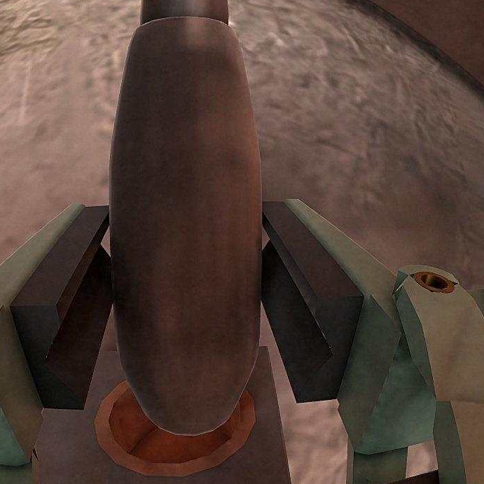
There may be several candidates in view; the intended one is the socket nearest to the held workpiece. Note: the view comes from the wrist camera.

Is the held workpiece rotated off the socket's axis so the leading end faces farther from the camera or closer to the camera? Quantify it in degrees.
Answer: 1 degree farther
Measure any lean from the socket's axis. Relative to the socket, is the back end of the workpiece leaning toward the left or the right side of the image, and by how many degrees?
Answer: Toward the right side, 4 degrees
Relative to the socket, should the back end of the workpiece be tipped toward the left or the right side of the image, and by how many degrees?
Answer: Toward the left side, 4 degrees
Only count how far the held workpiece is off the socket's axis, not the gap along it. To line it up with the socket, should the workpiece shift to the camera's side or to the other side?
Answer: the other side
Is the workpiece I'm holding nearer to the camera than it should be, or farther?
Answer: It's nearer than it should be.
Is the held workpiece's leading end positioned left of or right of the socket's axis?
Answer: Right
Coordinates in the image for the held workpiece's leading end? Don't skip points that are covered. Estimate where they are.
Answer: (188, 405)
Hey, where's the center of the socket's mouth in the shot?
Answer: (173, 412)
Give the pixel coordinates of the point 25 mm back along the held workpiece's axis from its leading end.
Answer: (187, 339)
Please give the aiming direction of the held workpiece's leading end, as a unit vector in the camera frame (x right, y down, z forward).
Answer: [0.00, 0.90, 0.43]
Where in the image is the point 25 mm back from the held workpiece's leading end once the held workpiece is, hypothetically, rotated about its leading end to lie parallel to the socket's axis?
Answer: (180, 339)
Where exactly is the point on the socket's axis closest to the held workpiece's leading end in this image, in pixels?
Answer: (172, 406)
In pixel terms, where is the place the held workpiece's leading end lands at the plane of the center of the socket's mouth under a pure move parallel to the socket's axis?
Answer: (189, 412)
